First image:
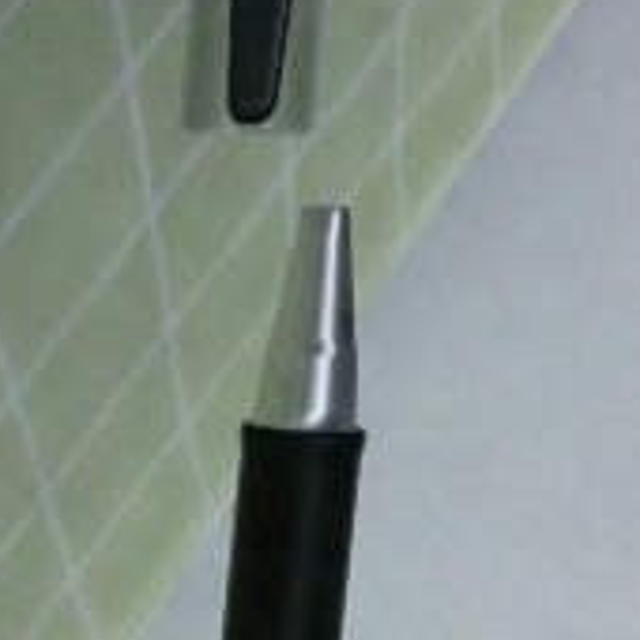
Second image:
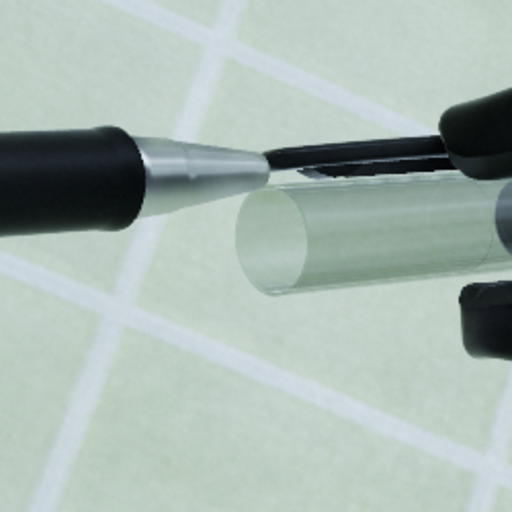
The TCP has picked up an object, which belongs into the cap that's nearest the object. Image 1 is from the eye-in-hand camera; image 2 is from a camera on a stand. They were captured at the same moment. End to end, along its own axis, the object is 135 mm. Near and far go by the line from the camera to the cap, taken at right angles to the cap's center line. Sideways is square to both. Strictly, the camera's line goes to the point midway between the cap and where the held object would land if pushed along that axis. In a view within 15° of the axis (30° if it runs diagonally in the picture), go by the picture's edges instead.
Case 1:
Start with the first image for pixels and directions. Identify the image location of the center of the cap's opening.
(245, 132)
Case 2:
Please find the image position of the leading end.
(326, 206)
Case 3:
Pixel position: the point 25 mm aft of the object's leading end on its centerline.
(289, 556)
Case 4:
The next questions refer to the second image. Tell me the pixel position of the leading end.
(259, 170)
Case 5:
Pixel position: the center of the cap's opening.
(271, 240)
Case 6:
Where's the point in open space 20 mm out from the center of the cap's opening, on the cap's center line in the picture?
(87, 255)
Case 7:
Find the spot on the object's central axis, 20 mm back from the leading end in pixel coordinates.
(68, 180)
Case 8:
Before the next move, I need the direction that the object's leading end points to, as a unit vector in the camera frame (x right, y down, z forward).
[0.72, -0.11, 0.69]
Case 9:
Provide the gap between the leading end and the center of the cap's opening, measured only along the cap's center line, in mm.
5 mm
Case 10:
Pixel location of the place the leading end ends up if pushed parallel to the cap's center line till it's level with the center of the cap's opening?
(306, 167)
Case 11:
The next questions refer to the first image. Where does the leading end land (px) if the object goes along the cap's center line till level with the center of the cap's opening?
(333, 128)
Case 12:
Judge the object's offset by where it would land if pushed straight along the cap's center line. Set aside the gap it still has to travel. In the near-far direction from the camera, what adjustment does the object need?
Move it farther from the camera.
